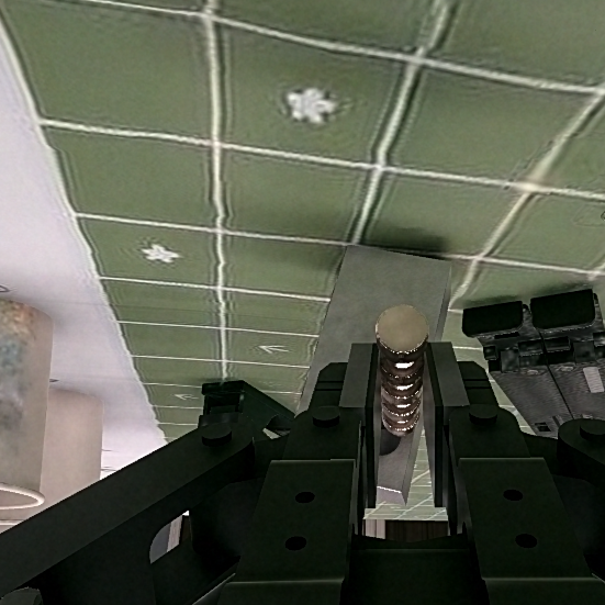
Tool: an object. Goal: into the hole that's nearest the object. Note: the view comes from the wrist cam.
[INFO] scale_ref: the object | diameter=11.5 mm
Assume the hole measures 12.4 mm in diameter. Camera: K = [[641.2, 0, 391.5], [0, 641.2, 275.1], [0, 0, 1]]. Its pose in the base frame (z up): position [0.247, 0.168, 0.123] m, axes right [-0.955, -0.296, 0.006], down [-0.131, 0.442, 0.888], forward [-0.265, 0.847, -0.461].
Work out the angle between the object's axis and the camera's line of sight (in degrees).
15°

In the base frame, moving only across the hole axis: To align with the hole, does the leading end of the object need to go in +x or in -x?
+x

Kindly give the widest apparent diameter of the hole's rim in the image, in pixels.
39 px

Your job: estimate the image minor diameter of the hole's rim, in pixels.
37 px

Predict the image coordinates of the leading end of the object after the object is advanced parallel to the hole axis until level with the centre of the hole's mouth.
(400, 425)

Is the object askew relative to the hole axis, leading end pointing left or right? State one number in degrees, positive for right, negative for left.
-4

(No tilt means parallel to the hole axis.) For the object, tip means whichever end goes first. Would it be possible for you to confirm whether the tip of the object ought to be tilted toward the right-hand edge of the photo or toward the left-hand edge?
It ought to be tilted toward the right-hand edge.

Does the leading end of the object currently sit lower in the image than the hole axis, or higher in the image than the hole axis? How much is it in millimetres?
higher, 3.3 mm

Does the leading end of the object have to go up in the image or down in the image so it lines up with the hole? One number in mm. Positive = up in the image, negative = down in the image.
-3.3

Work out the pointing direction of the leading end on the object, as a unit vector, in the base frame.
[-0.30, 0.95, 0.01]

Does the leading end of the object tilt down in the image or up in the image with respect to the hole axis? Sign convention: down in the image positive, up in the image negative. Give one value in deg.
1

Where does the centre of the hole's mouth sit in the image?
(381, 436)

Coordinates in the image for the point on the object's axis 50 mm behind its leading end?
(401, 373)

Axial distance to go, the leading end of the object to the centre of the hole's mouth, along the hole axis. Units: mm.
Can't tell exactly when looking along the axis: roughly 0 to 15 mm. A look from the side would help.

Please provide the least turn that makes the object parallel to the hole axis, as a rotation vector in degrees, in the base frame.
[-1, 0, 4]

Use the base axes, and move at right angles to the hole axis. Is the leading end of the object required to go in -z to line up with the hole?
no

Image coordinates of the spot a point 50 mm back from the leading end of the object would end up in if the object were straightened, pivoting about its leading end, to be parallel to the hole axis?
(389, 375)

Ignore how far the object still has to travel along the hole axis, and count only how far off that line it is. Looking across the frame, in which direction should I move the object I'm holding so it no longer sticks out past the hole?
To the left.

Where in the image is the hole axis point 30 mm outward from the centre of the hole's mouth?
(373, 410)

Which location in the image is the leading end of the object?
(400, 424)
